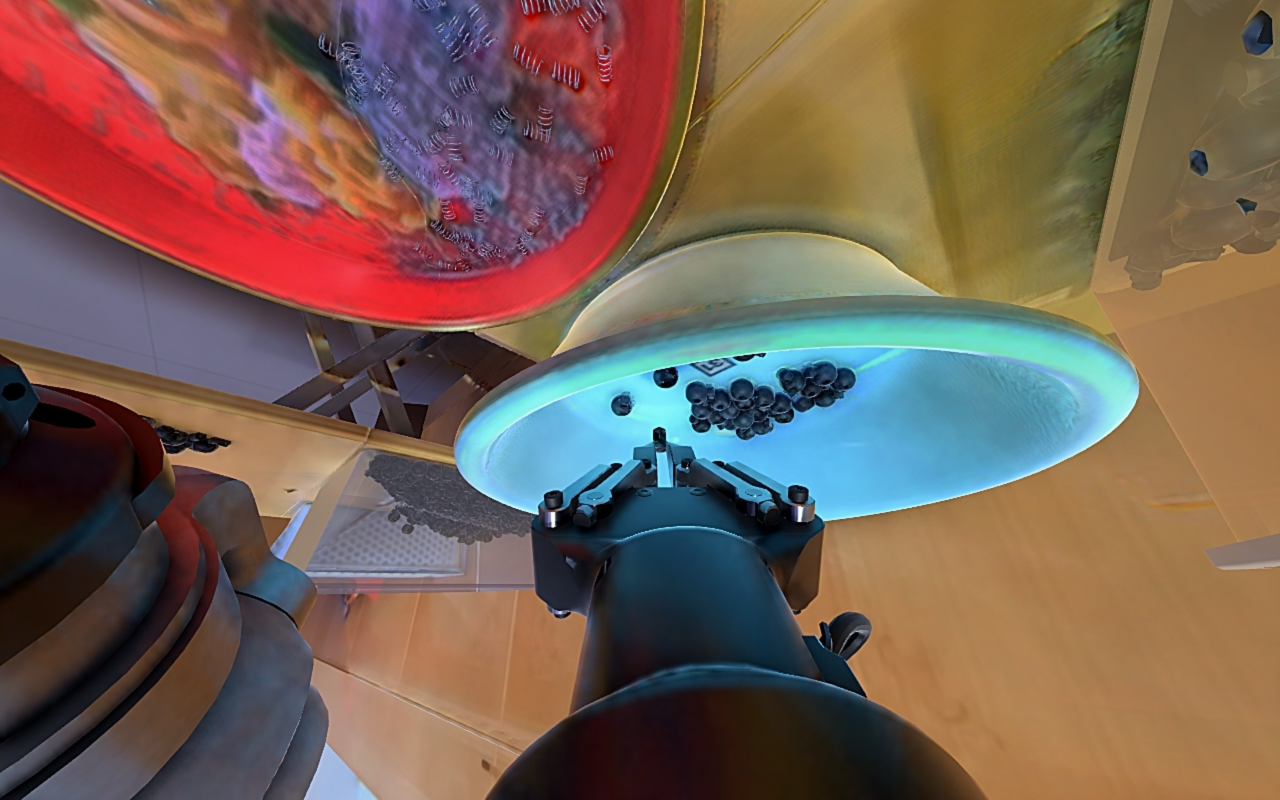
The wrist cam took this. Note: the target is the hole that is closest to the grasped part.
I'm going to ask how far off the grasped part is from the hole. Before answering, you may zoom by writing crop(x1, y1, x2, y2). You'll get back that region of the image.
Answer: crop(570, 340, 710, 480)
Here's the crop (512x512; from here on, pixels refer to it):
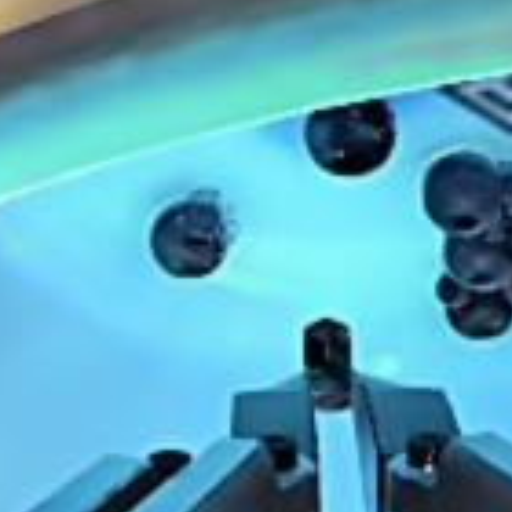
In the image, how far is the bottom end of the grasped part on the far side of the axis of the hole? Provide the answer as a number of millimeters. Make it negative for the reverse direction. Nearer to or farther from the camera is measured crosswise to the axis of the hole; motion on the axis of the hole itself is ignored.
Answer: -9.1
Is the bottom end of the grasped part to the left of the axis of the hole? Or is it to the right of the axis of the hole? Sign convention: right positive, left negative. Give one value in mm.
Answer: -6.1
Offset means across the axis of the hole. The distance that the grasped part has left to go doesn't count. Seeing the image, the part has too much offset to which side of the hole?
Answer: The left
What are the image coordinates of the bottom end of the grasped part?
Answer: x=325, y=319
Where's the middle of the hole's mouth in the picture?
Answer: x=351, y=163
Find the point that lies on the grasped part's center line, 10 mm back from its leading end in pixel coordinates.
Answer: x=328, y=372
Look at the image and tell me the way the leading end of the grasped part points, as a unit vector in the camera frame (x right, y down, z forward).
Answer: [-0.02, -0.85, 0.52]
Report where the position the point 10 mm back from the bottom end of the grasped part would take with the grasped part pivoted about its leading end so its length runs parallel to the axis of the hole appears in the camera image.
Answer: x=328, y=373
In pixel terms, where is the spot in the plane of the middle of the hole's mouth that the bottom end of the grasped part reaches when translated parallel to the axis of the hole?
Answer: x=318, y=140
